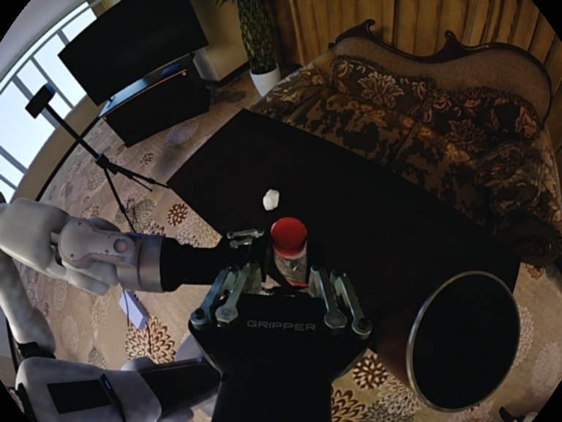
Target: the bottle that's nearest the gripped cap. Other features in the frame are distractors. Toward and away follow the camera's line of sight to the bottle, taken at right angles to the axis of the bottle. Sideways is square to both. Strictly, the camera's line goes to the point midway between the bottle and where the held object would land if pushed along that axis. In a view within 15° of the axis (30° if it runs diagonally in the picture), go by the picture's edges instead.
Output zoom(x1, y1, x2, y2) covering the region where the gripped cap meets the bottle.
zoom(240, 210, 340, 310)
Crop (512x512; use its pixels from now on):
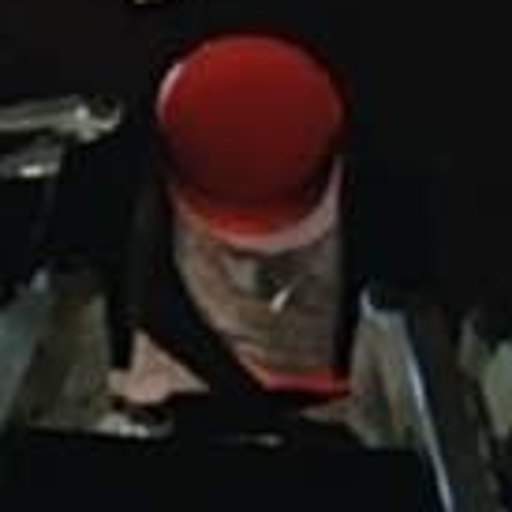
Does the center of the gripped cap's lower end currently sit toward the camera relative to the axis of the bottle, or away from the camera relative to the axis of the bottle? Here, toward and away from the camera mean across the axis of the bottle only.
toward
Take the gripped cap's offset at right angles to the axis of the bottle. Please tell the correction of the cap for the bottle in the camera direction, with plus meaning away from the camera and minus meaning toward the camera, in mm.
+6.8 mm
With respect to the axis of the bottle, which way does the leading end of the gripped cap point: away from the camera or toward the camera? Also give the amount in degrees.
away, 5°
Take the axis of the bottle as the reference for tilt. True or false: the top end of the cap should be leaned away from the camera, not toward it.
True
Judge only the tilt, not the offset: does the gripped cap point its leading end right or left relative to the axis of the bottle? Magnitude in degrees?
left, 9°
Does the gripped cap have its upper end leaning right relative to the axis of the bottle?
yes
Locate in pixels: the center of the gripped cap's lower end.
x=247, y=153
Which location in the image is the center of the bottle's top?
x=271, y=170
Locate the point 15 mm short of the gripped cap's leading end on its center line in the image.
x=248, y=121
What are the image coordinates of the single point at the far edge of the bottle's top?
x=238, y=103
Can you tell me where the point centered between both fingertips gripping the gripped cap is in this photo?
x=251, y=93
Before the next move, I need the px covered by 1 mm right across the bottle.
5.0
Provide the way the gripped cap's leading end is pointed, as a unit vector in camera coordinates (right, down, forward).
[0.02, 0.45, 0.89]
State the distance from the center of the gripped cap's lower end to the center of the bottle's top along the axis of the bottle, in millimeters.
31.0 mm
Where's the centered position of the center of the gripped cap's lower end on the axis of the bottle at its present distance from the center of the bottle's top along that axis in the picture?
x=244, y=113
